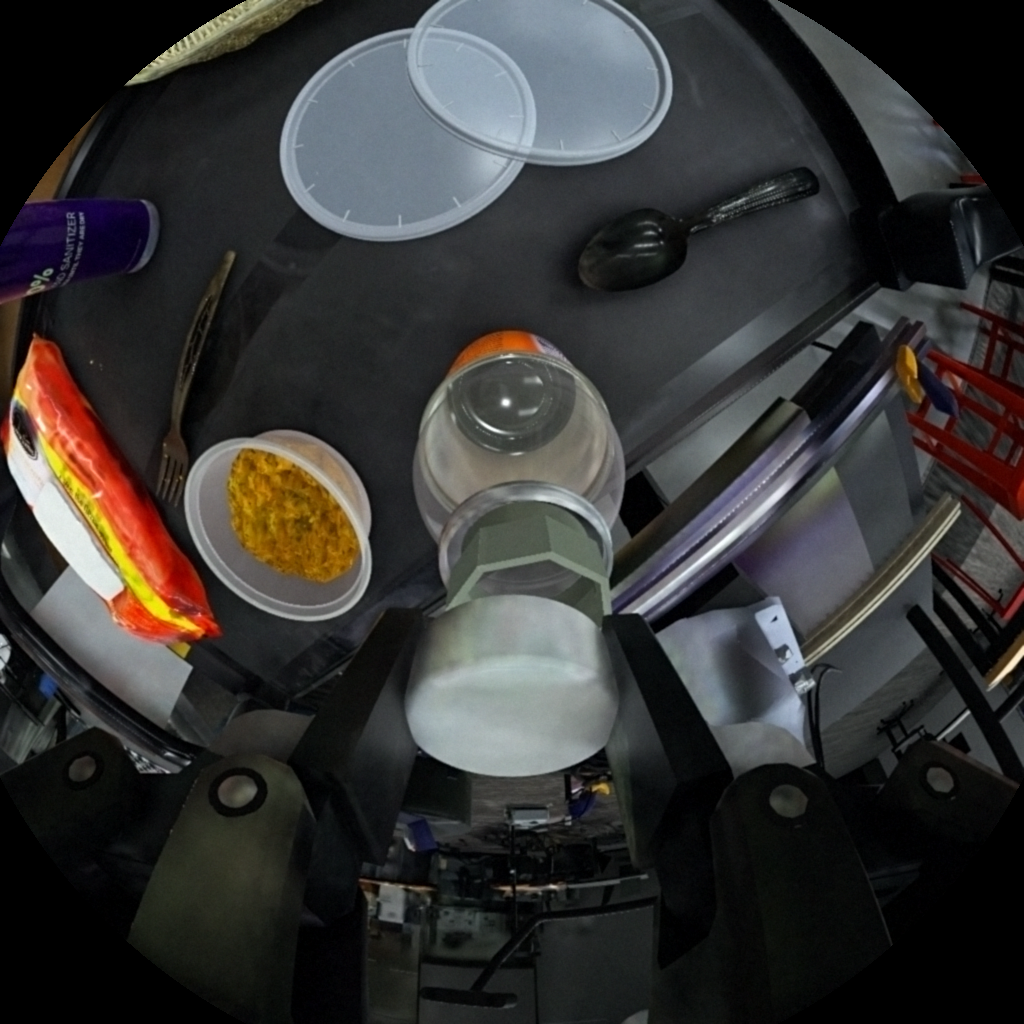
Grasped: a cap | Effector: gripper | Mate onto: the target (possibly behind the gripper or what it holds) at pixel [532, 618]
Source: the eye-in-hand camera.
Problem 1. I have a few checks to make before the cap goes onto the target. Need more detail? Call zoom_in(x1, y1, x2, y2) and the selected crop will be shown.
zoom_in(290, 450, 670, 830)
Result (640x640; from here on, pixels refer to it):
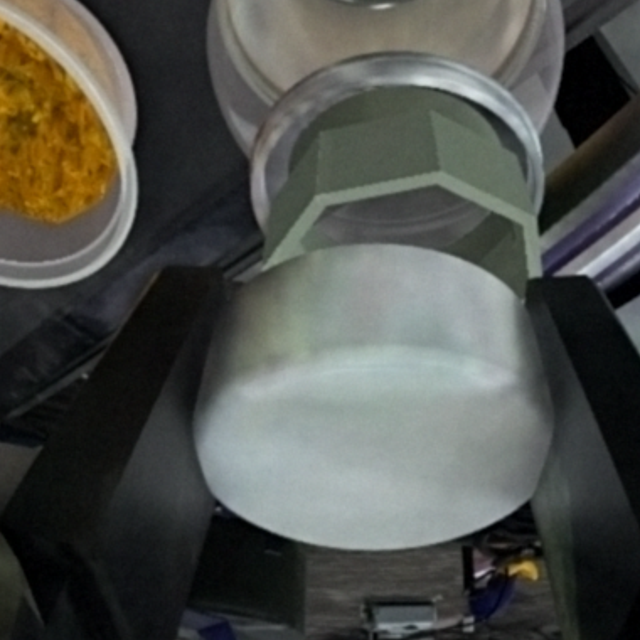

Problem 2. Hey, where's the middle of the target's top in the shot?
(407, 284)

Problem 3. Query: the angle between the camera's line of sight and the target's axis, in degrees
47.8°

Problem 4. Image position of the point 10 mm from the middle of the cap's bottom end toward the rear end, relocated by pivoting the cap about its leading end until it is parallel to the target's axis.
(376, 450)

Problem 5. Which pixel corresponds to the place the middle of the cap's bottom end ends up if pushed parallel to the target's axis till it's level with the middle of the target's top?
(373, 337)

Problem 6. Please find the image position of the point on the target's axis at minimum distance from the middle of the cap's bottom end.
(410, 316)

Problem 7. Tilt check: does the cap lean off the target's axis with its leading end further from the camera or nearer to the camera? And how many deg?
further, 5.1°

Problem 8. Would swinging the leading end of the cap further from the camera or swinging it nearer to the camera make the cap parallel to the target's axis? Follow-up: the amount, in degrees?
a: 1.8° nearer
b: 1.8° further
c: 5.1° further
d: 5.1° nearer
d

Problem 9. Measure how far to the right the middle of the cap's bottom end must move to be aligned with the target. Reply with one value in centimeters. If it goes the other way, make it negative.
0.39

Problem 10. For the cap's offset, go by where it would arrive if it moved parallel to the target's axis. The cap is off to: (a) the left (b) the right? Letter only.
a

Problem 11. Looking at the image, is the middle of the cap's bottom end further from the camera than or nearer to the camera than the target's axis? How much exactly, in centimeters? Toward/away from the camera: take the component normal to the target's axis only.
further, 0.85 cm

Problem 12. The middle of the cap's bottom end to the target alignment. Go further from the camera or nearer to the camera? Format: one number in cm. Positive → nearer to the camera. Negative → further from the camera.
0.85

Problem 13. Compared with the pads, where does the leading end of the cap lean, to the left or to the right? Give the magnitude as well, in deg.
left, 1.5°
